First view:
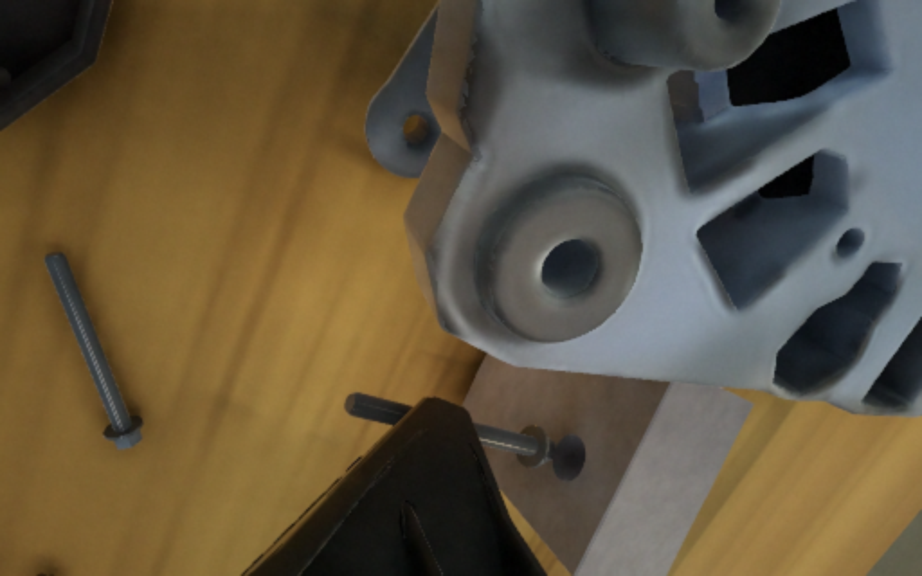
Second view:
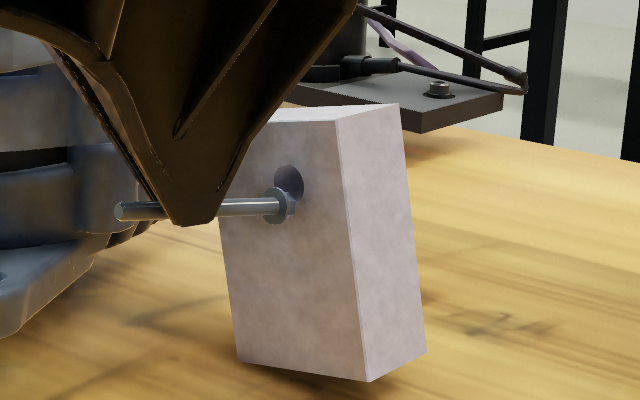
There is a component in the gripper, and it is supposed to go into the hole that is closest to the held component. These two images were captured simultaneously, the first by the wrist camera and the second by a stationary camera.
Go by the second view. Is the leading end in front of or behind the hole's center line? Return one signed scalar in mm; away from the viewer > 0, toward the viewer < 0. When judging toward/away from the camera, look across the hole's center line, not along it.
0
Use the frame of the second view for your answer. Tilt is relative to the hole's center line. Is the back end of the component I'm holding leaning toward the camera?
Yes.
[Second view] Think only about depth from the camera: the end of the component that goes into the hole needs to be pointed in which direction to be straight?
Toward the camera
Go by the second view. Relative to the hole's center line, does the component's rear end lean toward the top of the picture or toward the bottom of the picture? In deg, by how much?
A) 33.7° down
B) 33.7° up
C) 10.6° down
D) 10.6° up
D
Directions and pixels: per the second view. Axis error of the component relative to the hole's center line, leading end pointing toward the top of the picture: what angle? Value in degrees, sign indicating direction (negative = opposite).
-10.6
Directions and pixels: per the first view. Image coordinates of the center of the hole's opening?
(568, 457)
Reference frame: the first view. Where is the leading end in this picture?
(546, 449)
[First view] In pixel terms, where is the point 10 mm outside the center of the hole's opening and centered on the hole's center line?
(538, 447)
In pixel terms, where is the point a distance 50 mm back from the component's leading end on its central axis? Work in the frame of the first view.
(390, 412)
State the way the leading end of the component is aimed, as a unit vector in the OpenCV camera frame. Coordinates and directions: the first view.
[0.73, 0.32, 0.61]
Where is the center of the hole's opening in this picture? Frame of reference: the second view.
(288, 184)
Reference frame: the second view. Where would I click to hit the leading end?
(288, 205)
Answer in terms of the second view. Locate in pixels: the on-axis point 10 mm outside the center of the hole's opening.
(264, 191)
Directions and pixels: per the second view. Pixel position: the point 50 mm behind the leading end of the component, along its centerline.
(150, 210)
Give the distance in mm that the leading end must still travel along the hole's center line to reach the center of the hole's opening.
3 mm
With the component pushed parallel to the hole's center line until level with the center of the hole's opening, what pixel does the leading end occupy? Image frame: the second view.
(295, 203)
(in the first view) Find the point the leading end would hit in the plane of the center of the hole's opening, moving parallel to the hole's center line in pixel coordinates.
(554, 452)
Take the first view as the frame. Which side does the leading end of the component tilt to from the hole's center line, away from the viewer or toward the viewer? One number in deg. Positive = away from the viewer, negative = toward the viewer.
10.4
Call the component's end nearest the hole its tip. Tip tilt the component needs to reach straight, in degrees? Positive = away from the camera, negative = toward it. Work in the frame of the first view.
-10.4°
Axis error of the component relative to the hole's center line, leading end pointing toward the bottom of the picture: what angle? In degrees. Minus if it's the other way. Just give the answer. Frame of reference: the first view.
-2.9
